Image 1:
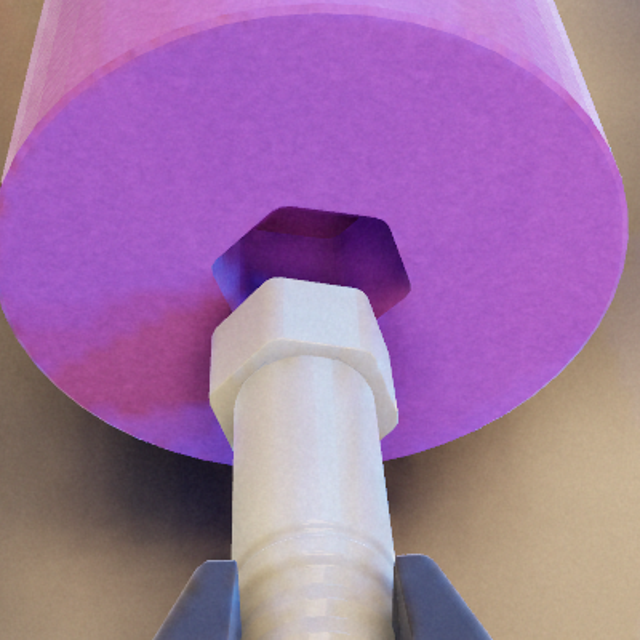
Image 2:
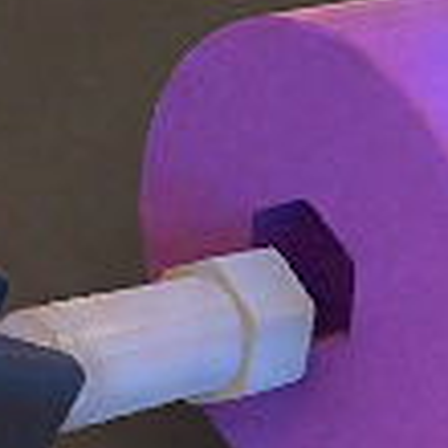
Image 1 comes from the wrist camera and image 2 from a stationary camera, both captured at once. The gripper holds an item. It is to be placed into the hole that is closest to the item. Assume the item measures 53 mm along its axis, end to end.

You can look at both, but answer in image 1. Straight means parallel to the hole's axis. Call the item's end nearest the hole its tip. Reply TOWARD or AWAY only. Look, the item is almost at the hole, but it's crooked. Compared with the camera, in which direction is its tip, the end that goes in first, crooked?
AWAY
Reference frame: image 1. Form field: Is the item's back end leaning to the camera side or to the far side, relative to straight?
The back end leans 8.9° to the camera side.
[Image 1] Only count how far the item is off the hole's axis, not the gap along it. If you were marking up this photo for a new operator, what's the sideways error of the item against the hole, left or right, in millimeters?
Left, 1.7 mm
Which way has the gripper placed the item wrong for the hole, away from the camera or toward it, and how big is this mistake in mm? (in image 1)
Away from the camera, 7.9 mm.
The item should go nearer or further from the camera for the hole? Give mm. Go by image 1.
Nearer, 7.9 mm.
